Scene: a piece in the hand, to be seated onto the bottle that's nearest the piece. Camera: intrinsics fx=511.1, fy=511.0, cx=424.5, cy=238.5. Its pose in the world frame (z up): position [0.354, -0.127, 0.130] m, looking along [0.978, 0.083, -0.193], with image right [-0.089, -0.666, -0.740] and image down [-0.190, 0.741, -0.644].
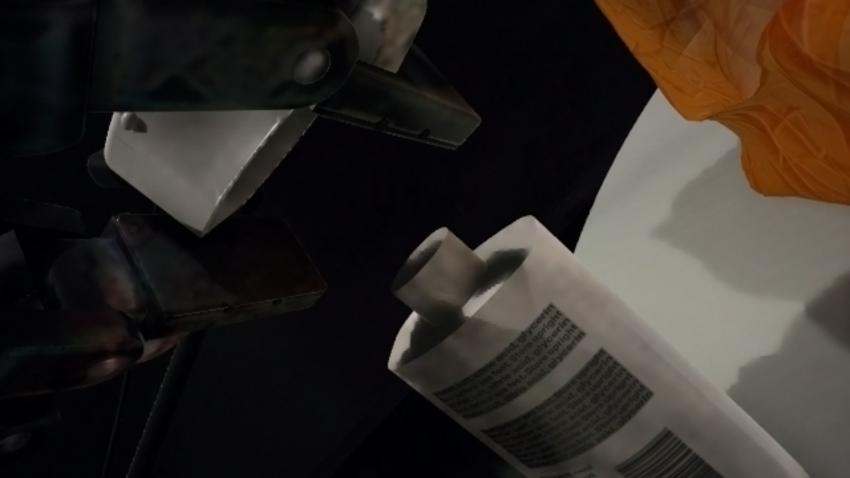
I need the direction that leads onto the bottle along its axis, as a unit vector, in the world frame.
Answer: [0.00, 0.00, -1.00]
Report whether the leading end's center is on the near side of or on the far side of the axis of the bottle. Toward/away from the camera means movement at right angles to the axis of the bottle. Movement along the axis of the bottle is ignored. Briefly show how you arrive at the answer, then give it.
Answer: Leading end at [281, 146], bottle at [417, 259]
Gap along the axis ≈ 34.9 mm
Pushed straight on, it lands at [423, 268]
Its miss has a component of 10.2 px to the near side
Scale that way ≈ 1.06 px/mm
Offset = 10.2 / 1.06 = 9.6 mm
Answer: near side
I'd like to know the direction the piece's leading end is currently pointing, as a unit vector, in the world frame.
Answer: [-0.01, 0.00, -1.00]
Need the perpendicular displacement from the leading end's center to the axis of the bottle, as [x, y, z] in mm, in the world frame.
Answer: [9.6, 0.6, 0.0]
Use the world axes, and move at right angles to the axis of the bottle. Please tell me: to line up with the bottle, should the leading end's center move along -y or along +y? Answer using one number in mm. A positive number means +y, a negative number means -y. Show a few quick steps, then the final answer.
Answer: Move toward the bottom of the picture ≈ -0.6 mm, along [-0.13, 0.99, 0.00]
Move to the far side ≈ 9.6 mm, along [0.99, 0.13, 0.00]
y: -0.6 × 0.99 + 9.6 × 0.13 = 0.7 mm
Answer: 0.7
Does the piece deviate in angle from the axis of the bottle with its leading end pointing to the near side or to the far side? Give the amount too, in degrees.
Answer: 0°
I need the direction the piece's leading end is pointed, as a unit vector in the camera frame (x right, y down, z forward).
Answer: [0.74, 0.65, 0.19]
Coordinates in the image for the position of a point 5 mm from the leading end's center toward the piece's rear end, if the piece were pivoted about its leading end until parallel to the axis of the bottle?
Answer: [259, 127]
